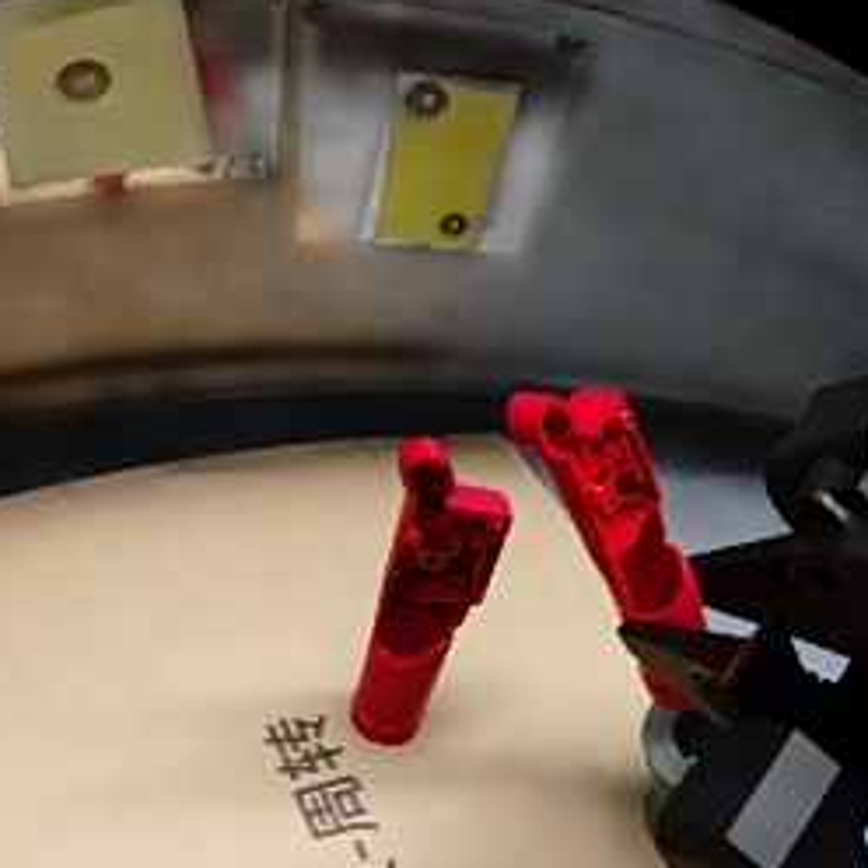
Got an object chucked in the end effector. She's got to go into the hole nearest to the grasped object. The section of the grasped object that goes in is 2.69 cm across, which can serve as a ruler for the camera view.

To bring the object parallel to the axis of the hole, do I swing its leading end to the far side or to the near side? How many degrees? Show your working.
If it were straight, the object would be seen about 39° from end-on
It's seen about 41° from end-on
Its back end leans 41 - 39 = 2° to the far side, so its leading end points to the near side
So: far side, 2°
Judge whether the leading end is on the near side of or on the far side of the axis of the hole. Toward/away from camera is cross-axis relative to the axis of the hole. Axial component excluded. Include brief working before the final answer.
Leading end at (683, 682), hole at (715, 733)
Gap along the axis ≈ 14.3 mm
Pushed straight in, it lands at (689, 707)
Its miss has a component of 27.5 px to the far side
Scale that way ≈ 2.36 px/mm
Offset = 27.5 / 2.36 = 11.7 mm
So: far side
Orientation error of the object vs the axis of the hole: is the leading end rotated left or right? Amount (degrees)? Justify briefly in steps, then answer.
Leading end at (683, 682)
50 mm back along its center line: (649, 577)
If it were straight, that would be at (660, 580)
The difference has a component of 10.2 px left
At about 3.35 px/mm, that's 10.2 / 3.35 = 3.0 mm
Its back end leans asin(3.0 / 50) = 3° that way, so its leading end points right
So: right, 3°
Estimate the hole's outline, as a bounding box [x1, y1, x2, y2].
[672, 699, 758, 769]
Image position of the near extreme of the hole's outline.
(721, 769)
